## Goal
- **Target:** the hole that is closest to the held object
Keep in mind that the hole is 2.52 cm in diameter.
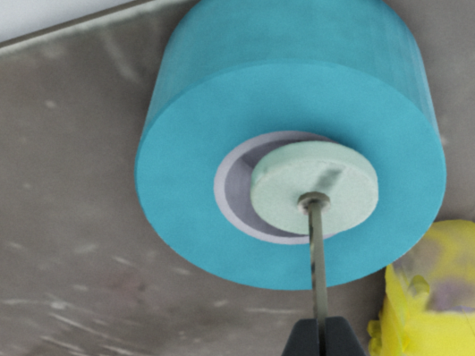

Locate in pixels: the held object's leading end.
[314, 179]

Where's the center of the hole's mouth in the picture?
[291, 191]

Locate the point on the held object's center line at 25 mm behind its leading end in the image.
[313, 304]

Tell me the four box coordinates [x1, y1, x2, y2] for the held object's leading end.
[251, 139, 377, 215]

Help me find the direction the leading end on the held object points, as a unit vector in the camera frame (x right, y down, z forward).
[0.00, -0.76, 0.65]

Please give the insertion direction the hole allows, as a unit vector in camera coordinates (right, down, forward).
[-0.02, -0.62, 0.78]

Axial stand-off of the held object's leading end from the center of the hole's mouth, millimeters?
3 mm

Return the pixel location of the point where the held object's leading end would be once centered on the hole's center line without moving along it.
[290, 201]

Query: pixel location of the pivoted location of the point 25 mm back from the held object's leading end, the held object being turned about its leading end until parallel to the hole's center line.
[315, 287]

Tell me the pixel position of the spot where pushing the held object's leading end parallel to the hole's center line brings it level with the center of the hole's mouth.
[314, 169]

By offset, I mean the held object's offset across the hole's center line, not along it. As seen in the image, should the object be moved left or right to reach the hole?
Left

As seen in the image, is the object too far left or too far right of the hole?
Too far right

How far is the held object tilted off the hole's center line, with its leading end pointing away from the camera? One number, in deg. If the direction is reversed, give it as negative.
-11

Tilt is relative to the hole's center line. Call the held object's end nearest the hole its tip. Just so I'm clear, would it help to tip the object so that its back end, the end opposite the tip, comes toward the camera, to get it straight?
Yes

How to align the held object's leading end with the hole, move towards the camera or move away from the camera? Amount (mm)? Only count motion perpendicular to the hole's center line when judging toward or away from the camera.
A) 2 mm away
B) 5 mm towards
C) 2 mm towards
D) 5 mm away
D
